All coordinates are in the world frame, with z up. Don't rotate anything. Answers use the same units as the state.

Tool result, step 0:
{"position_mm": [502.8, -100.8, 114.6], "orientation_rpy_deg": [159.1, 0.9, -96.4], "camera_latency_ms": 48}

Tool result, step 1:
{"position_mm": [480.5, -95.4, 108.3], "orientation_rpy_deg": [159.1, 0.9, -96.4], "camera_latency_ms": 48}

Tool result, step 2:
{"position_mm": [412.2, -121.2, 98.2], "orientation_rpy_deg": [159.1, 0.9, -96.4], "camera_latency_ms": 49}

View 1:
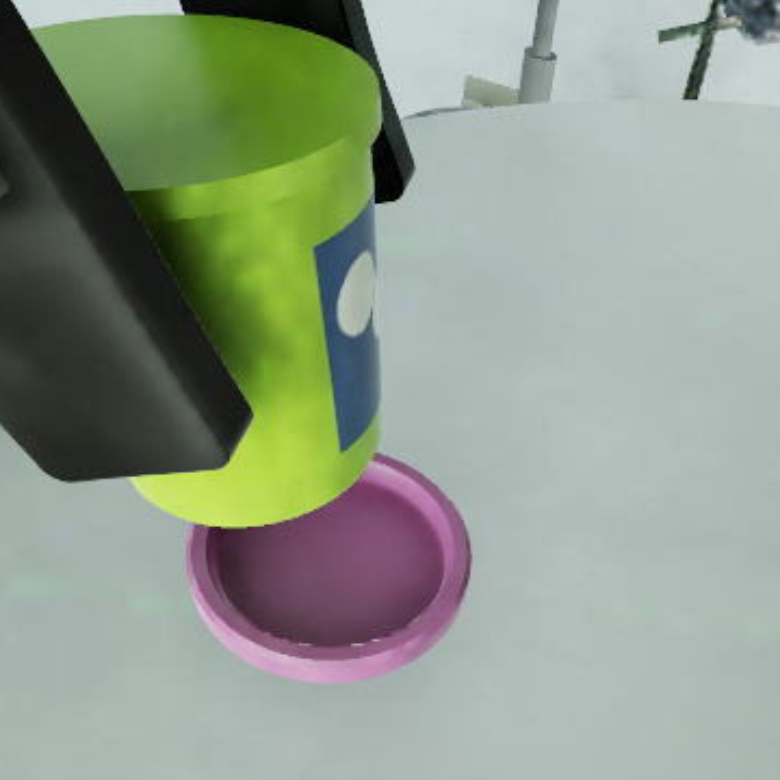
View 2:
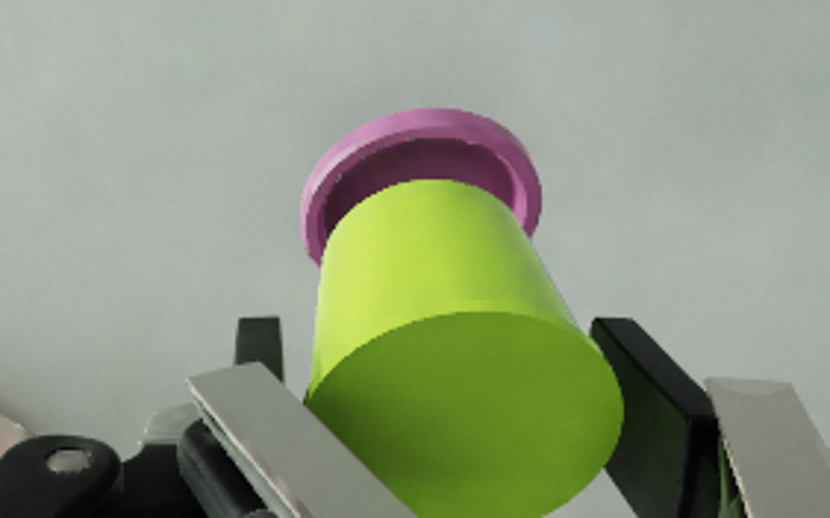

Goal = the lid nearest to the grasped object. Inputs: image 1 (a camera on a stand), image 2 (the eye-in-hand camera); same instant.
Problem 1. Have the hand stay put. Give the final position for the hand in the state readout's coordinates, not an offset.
[412.2, -121.2, 98.2]
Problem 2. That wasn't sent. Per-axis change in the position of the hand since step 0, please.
[-90.6, -20.4, -16.4]
